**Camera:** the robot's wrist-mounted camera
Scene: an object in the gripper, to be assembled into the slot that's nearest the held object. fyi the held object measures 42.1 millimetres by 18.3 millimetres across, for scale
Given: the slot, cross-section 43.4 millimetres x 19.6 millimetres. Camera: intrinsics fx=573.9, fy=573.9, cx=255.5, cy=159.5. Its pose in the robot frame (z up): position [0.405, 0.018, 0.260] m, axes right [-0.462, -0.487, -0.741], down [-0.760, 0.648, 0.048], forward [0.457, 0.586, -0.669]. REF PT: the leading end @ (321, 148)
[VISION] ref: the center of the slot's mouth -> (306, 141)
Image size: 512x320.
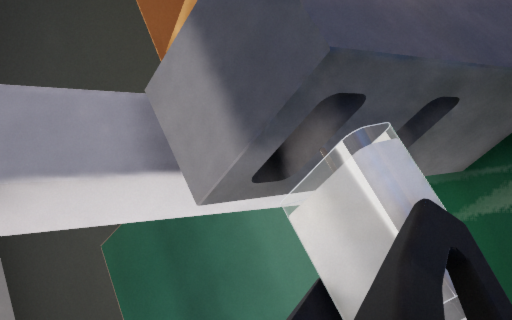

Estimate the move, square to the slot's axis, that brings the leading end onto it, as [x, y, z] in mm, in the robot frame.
[0.2, 2.9, 0.6]
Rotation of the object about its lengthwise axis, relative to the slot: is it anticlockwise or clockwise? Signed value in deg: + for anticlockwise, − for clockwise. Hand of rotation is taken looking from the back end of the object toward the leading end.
7
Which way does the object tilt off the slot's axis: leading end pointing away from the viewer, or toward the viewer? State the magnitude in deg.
toward, 4 degrees
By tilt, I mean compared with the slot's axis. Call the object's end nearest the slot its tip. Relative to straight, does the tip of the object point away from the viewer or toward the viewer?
toward
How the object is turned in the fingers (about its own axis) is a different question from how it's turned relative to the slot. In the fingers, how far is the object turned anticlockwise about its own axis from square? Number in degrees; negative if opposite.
7
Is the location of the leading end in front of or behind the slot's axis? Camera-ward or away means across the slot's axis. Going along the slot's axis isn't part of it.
in front
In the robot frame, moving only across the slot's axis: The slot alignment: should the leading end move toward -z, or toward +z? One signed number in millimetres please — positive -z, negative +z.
-1
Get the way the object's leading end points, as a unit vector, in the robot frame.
[0.99, -0.12, 0.06]
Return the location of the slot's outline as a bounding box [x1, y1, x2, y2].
[251, 93, 365, 183]
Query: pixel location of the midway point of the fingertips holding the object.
(386, 253)
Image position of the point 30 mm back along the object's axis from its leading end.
(374, 238)
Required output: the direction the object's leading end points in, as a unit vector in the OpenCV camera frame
[-0.45, -0.83, 0.34]
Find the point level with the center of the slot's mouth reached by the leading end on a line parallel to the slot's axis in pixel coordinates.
(313, 135)
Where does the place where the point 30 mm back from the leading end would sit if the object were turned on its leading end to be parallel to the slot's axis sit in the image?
(373, 237)
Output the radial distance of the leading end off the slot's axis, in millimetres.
3 mm
